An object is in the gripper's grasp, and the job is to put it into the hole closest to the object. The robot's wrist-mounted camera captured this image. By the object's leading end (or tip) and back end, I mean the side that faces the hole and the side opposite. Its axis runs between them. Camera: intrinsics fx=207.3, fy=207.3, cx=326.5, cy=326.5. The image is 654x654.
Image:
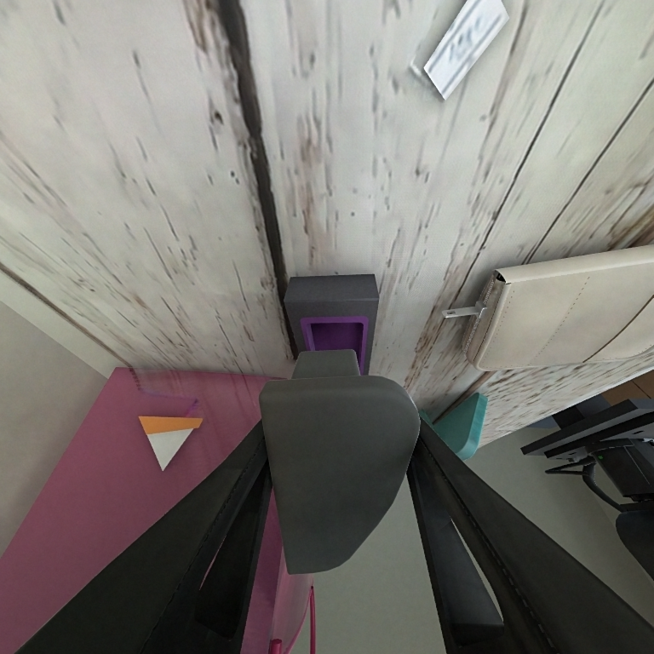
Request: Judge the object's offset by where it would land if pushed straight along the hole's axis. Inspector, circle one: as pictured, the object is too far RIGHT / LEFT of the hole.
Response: Left
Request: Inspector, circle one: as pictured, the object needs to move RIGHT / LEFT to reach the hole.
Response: Right
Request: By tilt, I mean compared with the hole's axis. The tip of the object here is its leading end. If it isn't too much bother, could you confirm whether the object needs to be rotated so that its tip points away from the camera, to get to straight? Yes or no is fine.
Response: No
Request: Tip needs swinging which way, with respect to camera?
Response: Toward the camera.
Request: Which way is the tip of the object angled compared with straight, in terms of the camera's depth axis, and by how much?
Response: Away from the camera, 26.4°
